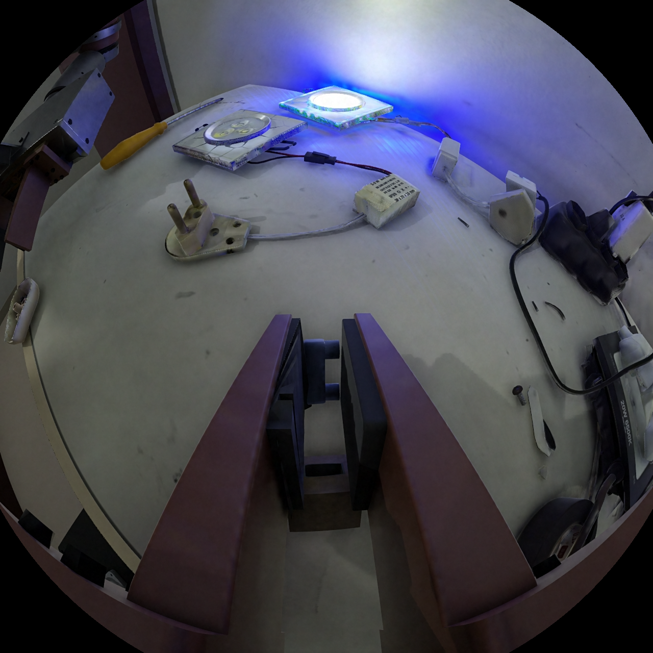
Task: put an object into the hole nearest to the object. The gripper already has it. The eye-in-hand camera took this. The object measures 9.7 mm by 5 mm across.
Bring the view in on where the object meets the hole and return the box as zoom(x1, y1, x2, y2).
zoom(230, 320, 420, 510)
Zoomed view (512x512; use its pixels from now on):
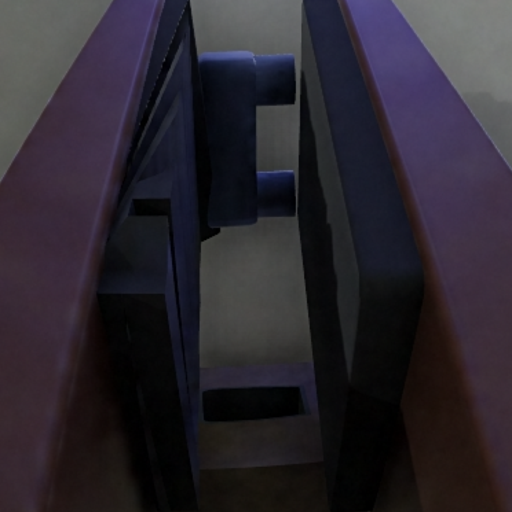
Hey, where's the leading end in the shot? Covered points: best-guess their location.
(248, 220)
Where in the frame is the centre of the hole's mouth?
(252, 403)
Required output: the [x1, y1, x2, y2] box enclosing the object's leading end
[202, 209, 294, 232]
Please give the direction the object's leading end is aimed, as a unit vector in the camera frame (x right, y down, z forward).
[0.02, 0.98, 0.20]
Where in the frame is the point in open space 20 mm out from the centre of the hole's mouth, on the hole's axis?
(251, 233)
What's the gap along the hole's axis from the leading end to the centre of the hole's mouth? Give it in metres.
0.018 m
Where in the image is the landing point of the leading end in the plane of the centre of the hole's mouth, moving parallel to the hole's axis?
(249, 362)
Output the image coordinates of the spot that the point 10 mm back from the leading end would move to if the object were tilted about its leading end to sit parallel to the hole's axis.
(248, 129)
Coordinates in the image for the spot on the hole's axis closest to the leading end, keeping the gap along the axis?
(251, 251)
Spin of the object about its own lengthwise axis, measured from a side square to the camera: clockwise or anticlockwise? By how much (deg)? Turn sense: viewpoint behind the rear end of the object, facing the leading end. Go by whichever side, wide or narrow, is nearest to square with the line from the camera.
2.6 degrees anticlockwise
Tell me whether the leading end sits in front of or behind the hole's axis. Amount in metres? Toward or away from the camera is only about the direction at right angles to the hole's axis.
0.008 m behind
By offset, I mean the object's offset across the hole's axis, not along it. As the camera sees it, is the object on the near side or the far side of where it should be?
the far side
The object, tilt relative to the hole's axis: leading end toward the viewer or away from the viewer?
Away
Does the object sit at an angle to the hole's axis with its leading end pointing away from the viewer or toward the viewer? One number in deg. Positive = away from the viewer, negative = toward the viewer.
+6.5
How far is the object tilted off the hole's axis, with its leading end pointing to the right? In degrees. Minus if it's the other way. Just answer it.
+1.0
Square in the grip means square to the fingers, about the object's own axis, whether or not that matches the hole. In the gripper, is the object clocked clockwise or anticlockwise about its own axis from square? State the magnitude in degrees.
2.8 degrees anticlockwise
